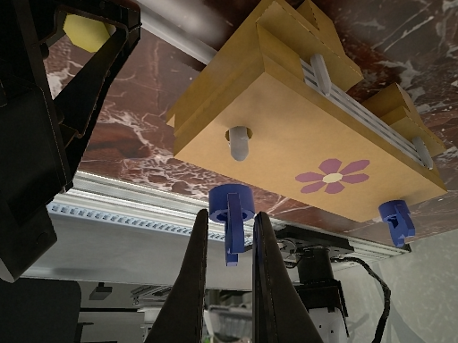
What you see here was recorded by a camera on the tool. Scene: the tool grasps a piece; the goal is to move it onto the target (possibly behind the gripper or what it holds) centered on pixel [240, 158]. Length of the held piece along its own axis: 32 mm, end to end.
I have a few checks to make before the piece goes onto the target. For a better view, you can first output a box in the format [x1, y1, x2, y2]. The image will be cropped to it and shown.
[170, 120, 320, 270]
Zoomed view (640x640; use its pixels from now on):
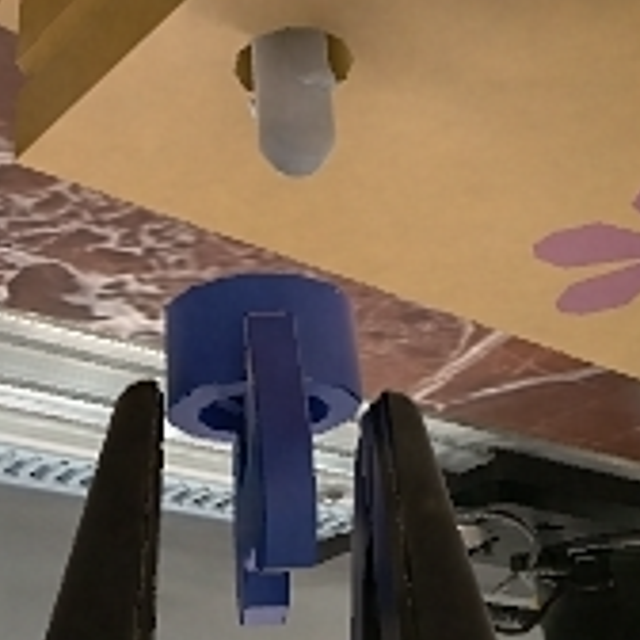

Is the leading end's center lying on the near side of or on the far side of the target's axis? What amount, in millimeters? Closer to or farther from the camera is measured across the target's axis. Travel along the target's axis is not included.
far side, 4.0 mm

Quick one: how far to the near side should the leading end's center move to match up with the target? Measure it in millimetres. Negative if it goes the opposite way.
+4.0
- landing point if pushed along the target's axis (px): [250, 188]
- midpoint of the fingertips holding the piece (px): [261, 411]
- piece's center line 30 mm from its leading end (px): [273, 580]
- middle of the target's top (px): [299, 166]
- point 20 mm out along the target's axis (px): [312, 320]

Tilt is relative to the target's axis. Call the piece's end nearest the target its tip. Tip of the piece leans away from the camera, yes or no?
No

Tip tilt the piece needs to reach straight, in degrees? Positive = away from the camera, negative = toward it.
+3°
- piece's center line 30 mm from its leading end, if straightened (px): [274, 576]
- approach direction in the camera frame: [-0.05, -0.86, 0.51]
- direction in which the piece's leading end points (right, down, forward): [-0.05, -0.89, 0.46]
